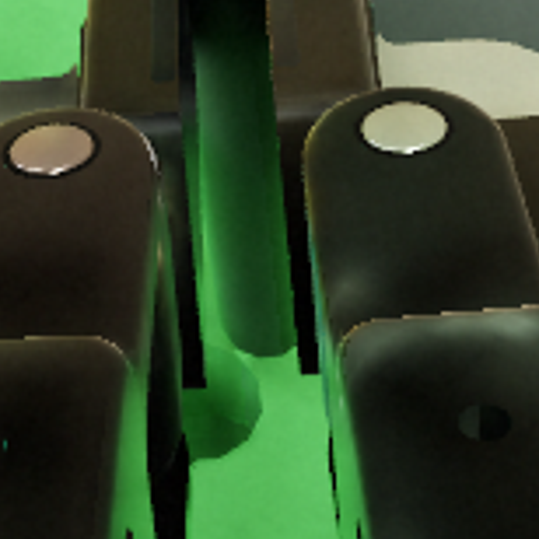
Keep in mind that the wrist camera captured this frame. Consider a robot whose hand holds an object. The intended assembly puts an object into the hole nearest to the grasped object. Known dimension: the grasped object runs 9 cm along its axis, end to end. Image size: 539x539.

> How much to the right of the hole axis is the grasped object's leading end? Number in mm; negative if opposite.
+8.0
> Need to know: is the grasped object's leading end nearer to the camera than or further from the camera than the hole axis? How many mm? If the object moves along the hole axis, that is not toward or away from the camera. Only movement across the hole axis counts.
further, 5.1 mm
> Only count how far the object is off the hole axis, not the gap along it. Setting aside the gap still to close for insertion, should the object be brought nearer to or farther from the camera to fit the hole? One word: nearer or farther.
nearer
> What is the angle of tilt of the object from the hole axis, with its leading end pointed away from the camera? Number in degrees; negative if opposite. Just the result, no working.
+11
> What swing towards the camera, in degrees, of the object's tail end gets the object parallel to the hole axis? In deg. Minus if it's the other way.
-11
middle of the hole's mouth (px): (197, 401)
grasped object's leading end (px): (265, 319)
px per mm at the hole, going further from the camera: 8.7
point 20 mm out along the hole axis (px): (181, 290)
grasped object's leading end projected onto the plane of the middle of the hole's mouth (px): (268, 349)
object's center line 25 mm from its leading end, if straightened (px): (249, 172)
